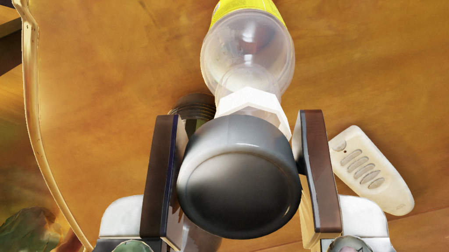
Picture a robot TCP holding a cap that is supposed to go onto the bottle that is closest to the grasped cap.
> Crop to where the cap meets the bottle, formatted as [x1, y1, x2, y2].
[150, 20, 330, 200]
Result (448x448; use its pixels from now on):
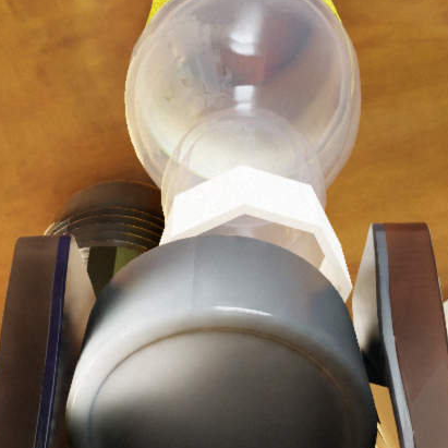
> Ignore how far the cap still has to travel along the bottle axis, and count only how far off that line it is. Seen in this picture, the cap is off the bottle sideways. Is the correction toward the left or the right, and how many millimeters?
Toward the right, 5 mm
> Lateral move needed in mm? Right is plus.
5 mm
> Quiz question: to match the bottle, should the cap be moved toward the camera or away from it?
Away from it
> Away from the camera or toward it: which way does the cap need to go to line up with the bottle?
away
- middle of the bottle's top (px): (249, 294)
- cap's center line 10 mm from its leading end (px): (219, 399)
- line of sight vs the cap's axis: 36°
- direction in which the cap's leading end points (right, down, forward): [0.03, -0.50, 0.87]
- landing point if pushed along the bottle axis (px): (218, 283)
